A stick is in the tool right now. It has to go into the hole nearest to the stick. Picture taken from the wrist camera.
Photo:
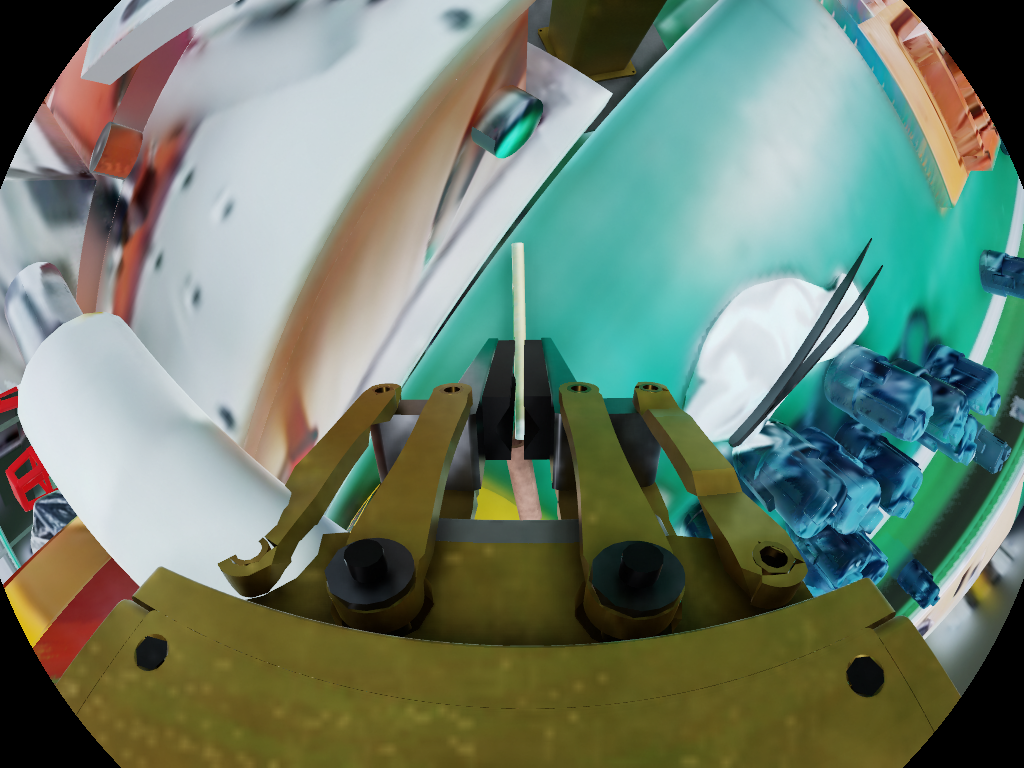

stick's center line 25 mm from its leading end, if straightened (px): (511, 388)
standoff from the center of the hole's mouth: 0.1 cm
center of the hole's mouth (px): (515, 442)
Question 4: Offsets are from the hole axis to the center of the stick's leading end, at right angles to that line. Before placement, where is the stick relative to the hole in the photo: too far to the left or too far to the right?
It's too far to the right.
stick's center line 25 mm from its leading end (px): (520, 385)
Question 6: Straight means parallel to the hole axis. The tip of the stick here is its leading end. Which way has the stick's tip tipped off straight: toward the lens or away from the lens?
Toward the lens, by 6°.
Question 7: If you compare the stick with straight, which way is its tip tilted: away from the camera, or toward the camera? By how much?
Toward the camera, 6 degrees
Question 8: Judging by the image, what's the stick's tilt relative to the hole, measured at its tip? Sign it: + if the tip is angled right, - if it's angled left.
-9°
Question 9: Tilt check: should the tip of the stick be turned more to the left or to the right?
right
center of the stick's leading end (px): (521, 438)
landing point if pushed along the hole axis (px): (521, 439)
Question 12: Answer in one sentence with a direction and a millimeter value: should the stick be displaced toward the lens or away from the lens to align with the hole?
It should be displaced 2 mm toward the lens.
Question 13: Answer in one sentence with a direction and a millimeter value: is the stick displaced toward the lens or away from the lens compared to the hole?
It is displaced 2 mm away from the lens.
